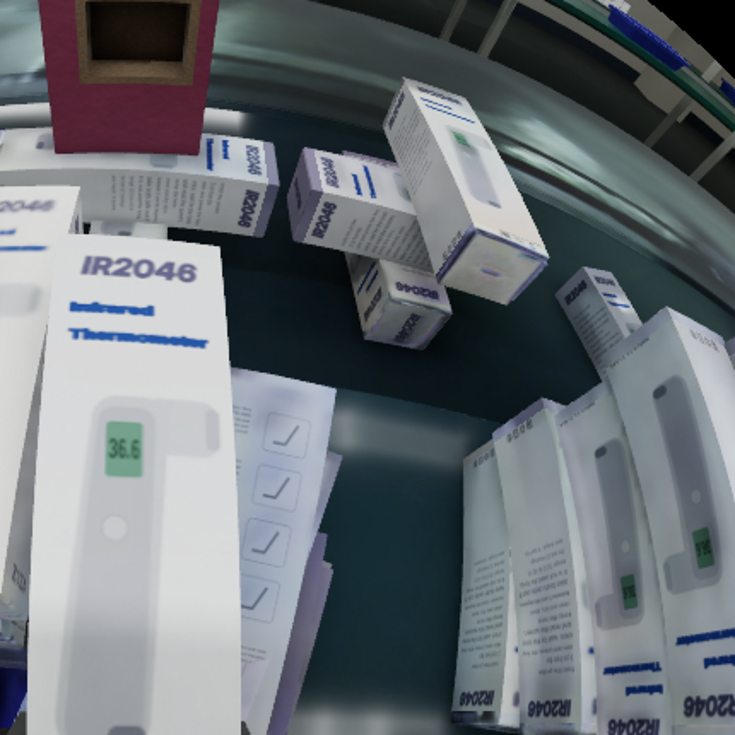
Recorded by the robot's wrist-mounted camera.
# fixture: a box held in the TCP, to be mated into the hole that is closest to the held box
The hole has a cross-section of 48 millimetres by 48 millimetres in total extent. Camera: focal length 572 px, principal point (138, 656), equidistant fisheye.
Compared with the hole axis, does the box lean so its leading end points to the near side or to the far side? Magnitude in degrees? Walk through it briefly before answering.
If it were straight, the box would be seen about 48° from end-on
It's seen about 48° from end-on
Its tail end leans 48 - 48 = 0°
Final answer: 0°

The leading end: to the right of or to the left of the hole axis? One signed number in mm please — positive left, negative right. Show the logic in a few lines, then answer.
Leading end at (131, 285), hole at (137, 39)
Gap along the axis ≈ 173.7 mm
Pushed straight in, it lands at (139, 64)
Its miss has a component of 3.3 px right
Scale that way ≈ 2.06 px/mm
Offset = 3.3 / 2.06 = 1.6 mm
Final answer: -1.6

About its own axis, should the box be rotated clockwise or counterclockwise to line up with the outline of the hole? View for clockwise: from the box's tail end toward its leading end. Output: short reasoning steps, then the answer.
Across its leading end, its midline runs from (58, 281) to (202, 292)
Matched to the hole, that would run from (58, 286) to (204, 287)
So it's rolled about 6° clockwise
Final answer: Counterclockwise

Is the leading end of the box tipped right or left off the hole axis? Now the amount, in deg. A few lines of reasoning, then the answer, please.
Leading end at (131, 285)
50 mm back along its center line: (129, 412)
If it were straight, that would be at (127, 411)
The difference has a component of 1.6 px right
At about 3.5 px/mm, that's 1.6 / 3.5 = 0.5 mm
Its tail end leans asin(0.5 / 50) = 1° that way, so its leading end points left
Final answer: Left, 1°

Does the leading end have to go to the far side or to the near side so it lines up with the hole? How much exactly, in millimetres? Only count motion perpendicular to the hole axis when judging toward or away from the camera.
Near side, 15.8 mm

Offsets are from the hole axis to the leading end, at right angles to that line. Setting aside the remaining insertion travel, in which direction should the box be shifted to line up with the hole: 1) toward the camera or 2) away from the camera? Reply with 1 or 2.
1

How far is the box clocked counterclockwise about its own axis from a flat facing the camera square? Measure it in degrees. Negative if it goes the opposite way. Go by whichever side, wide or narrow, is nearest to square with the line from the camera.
-5
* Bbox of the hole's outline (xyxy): [85, 1, 191, 78]
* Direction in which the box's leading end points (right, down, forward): [0.01, -1.00, 0.08]
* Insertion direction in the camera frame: [0.02, -1.00, 0.09]
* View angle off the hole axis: 23°
